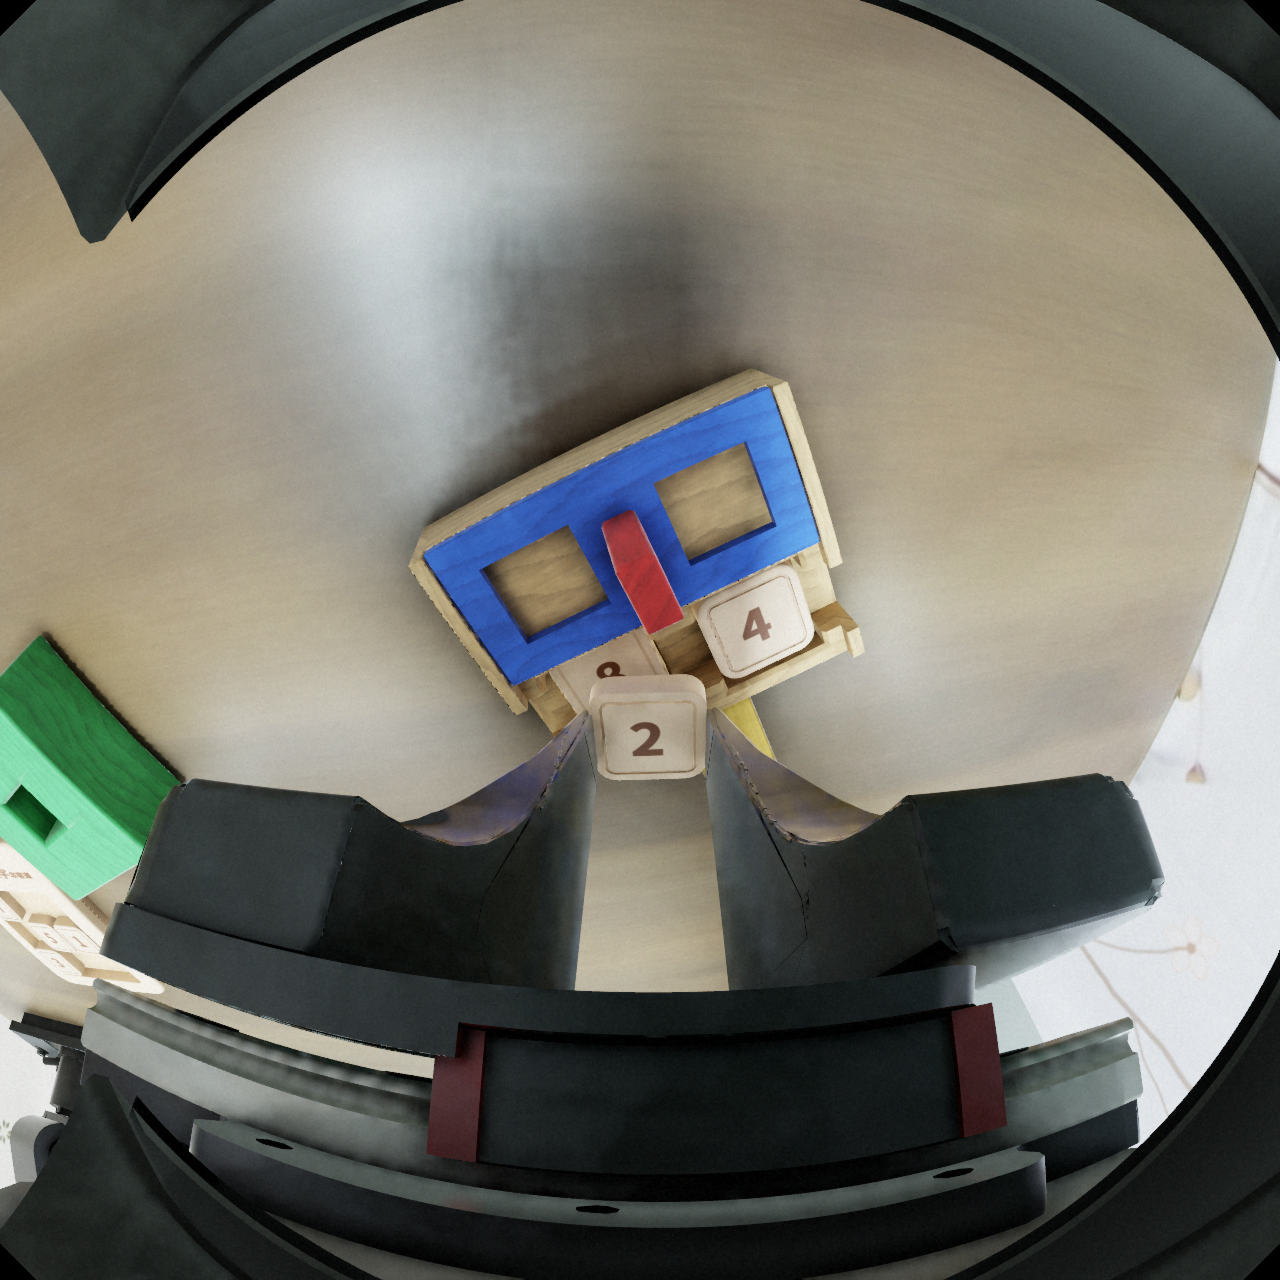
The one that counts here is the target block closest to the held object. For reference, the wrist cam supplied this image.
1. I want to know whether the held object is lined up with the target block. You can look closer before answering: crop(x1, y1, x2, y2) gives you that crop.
crop(490, 530, 810, 850)
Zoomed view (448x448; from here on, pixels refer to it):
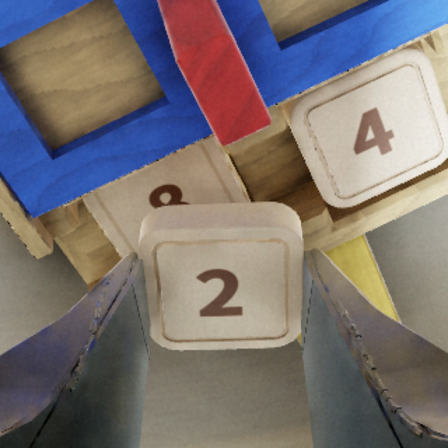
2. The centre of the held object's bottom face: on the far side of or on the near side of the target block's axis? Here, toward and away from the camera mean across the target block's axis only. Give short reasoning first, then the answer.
Leading end at (223,266), target block at (169,206)
Gap along the axis ≈ 16.1 mm
Pushed straight on, it lands at (208,214)
Its miss has a component of 17.6 px to the far side
Scale that way ≈ 4.12 px/mm
Offset = 17.6 / 4.12 = 4.3 mm
=> Far side
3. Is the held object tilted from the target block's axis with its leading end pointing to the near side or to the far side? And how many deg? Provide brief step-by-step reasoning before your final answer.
Leading end at (223,266)
10 mm back along its center line: (222,302)
If it were straight, that would be at (233,302)
The difference has a component of 2.6 px to the near side
At about 4.21 px/mm, that's 2.6 / 4.21 = 0.6 mm
Its rear end leans asin(0.6 / 10) = 3° that way, so its leading end points to the far side
=> Far side, 3°
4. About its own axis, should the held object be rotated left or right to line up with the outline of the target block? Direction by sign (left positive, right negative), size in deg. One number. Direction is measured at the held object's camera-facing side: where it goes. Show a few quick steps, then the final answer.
Across its leading end, its midline runs from (146,268) to (300,263)
Matched to the target block, that would run from (153,289) to (295,241)
So it's rolled about 21° right
=> +21
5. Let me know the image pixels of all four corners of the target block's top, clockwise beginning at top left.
(69,184), (206,118), (263,225), (137,283)
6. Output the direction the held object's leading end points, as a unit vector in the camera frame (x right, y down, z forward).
[0.02, -0.51, 0.86]
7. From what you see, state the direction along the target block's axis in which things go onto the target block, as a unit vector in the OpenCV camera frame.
[-0.17, -0.53, 0.83]
